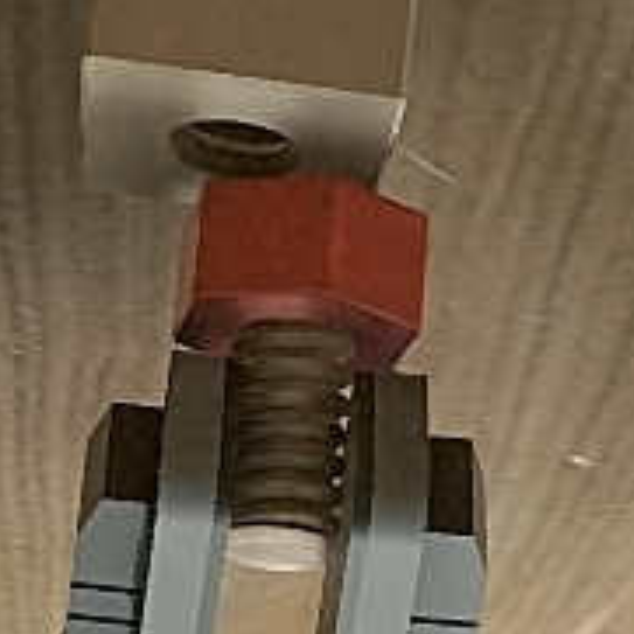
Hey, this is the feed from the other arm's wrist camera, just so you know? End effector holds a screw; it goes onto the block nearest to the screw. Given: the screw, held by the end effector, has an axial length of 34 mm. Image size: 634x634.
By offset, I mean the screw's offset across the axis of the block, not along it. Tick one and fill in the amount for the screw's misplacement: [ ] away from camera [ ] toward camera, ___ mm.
Away from camera, 4.9 mm

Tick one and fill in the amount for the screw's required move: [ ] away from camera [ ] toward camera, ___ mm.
Toward camera, 4.9 mm
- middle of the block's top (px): x=233, y=150
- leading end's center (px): x=304, y=220
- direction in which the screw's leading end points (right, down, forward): [0.09, -0.97, 0.24]
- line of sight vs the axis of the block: 66 degrees
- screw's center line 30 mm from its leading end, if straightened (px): x=271, y=514
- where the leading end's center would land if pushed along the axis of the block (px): x=309, y=180
